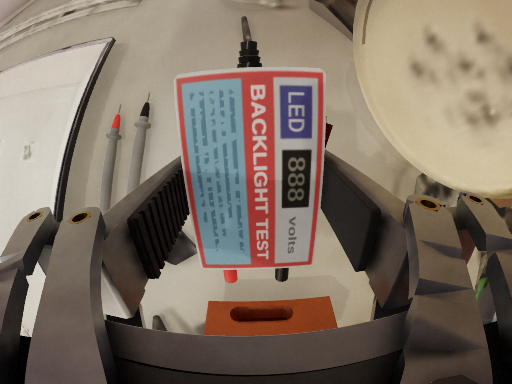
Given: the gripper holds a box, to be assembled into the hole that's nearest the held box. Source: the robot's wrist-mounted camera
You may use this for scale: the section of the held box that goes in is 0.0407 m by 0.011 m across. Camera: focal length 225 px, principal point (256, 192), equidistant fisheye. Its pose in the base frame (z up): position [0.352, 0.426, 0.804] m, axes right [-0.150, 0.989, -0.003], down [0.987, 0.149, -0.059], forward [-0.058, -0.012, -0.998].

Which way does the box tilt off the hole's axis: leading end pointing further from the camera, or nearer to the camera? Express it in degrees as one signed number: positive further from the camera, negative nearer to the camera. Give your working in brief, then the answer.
If it were straight, the box would be seen about 38° from end-on
It's seen about 45° from end-on
Its tail end leans 45 - 38 = 7° further from the camera, so its leading end points nearer to the camera
So: -7
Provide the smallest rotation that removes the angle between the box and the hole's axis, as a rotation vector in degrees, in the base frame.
[-2, 7, -1]
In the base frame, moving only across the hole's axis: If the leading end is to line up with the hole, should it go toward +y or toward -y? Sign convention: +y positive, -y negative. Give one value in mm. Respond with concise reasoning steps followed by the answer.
Move to the right ≈ 2.8 mm, along [-0.17, 0.99, 0.00]
Move further from the camera ≈ -8.7 mm, along [-0.54, -0.09, -0.84]
y: 2.8 × 0.99 + -8.7 × -0.09 = 3.6 mm
So: 3.6
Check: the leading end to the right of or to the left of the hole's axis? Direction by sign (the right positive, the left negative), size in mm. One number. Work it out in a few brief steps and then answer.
Leading end at (256, 278), hole at (261, 313)
Gap along the axis ≈ 28.3 mm
Pushed straight in, it lands at (257, 303)
Its miss has a component of 4.2 px to the left
Scale that way ≈ 1.5 px/mm
Offset = 4.2 / 1.5 = 2.8 mm
So: -2.8
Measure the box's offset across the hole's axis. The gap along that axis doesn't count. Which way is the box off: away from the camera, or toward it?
away
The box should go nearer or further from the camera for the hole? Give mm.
Nearer, 8.7 mm.
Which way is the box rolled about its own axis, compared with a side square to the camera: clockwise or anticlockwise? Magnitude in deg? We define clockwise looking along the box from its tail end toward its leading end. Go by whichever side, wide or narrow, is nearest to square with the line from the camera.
clockwise, 1°
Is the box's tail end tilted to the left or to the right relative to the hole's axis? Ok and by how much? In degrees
left, 1°
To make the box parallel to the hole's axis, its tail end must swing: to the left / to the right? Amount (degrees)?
right, 1°
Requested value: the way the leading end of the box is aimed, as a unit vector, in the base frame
[0.88, 0.17, -0.44]
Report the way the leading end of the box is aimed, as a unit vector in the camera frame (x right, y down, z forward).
[0.03, 0.92, 0.39]
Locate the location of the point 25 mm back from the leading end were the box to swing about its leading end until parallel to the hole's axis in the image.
(255, 248)
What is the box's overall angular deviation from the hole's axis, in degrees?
7°
